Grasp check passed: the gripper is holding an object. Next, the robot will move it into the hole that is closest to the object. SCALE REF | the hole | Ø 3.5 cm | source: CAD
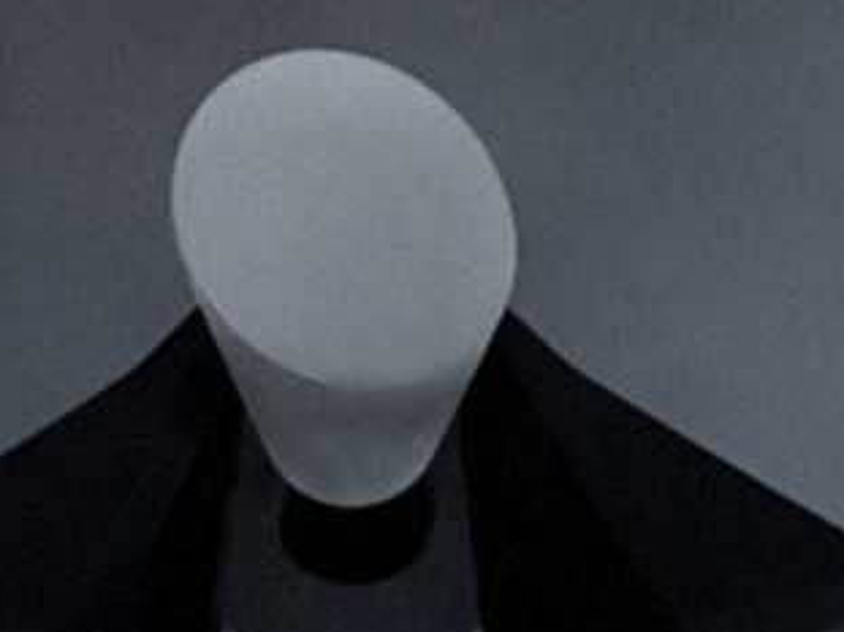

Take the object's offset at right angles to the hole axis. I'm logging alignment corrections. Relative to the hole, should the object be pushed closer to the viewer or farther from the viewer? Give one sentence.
It should be pushed closer to the viewer.
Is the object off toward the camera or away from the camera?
away from the camera
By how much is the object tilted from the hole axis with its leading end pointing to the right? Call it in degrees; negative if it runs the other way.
0
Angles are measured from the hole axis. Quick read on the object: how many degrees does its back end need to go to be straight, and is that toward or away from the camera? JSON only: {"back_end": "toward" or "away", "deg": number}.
{"back_end": "away", "deg": 6}
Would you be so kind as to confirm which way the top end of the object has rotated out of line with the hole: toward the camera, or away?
Toward
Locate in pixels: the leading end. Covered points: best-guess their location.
(351, 423)
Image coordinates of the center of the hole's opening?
(353, 505)
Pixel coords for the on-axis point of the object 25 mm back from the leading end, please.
(351, 387)
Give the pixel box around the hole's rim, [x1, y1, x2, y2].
[270, 430, 436, 583]
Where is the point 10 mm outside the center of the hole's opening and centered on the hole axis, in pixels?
(353, 493)
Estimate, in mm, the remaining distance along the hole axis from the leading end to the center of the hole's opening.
Hard to tell from nearly end-on: about 17 to 34 mm. A side view would help.
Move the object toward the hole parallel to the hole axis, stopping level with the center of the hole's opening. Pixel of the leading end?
(351, 452)
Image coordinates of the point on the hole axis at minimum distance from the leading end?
(353, 482)
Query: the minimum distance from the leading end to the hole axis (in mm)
12
